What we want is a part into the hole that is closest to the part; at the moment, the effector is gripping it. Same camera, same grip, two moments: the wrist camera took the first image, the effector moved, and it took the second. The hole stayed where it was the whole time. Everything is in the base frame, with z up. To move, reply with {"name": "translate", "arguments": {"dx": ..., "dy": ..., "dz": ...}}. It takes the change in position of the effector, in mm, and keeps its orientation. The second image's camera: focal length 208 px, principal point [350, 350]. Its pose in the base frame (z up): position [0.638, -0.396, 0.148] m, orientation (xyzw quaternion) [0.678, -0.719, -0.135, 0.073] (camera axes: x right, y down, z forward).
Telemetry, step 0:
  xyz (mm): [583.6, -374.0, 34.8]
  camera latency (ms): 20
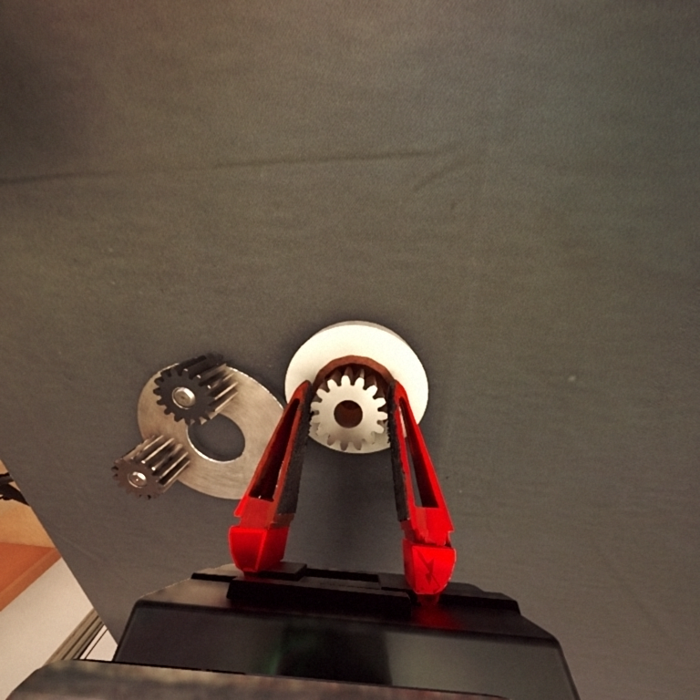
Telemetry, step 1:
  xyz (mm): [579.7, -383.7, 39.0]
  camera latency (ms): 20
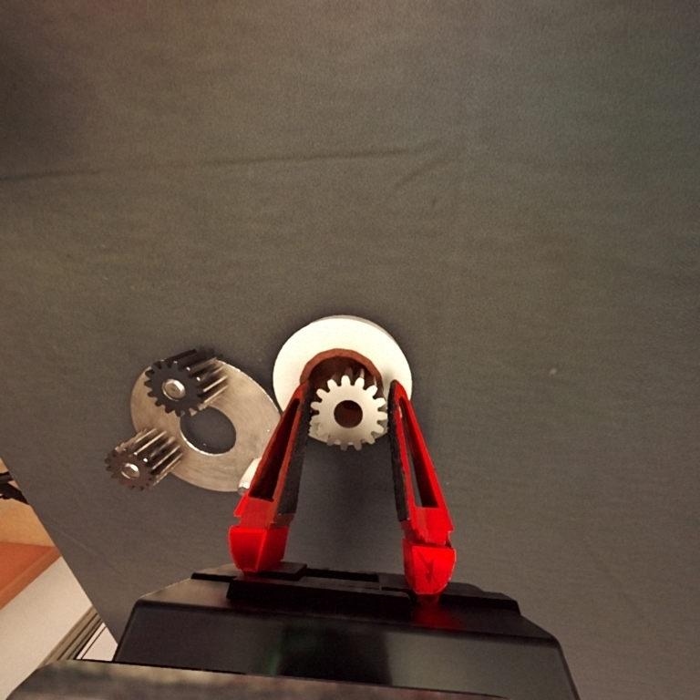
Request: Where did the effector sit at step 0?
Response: [583.6, -374.0, 34.8]
